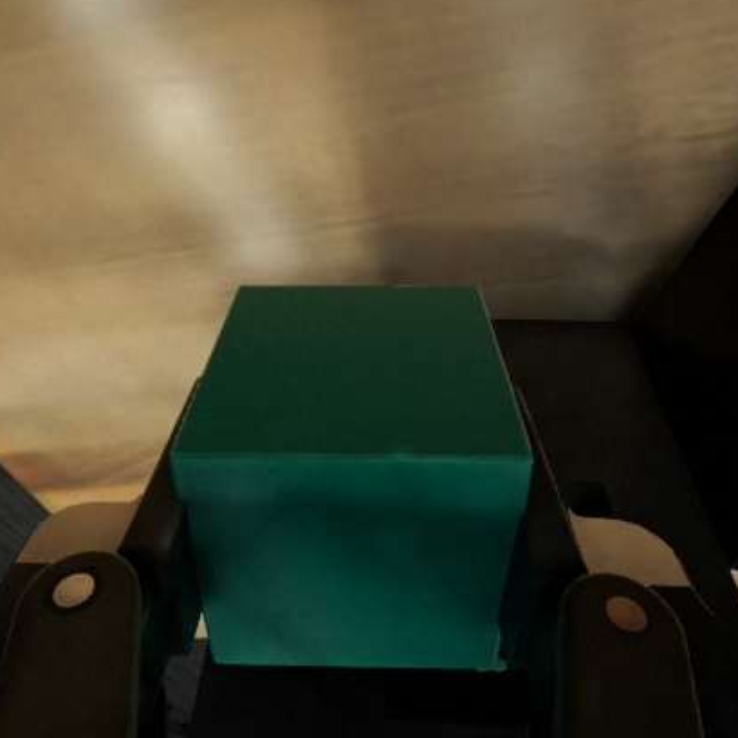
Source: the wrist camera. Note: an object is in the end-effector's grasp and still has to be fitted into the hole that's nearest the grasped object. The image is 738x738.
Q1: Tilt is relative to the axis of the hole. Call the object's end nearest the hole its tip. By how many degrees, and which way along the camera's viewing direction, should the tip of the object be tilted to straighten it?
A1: 11° away from the camera

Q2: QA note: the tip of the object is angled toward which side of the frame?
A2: Right

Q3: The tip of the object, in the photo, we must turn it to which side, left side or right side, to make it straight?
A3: left

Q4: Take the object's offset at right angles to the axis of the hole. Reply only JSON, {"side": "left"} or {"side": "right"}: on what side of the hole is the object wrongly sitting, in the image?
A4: {"side": "left"}
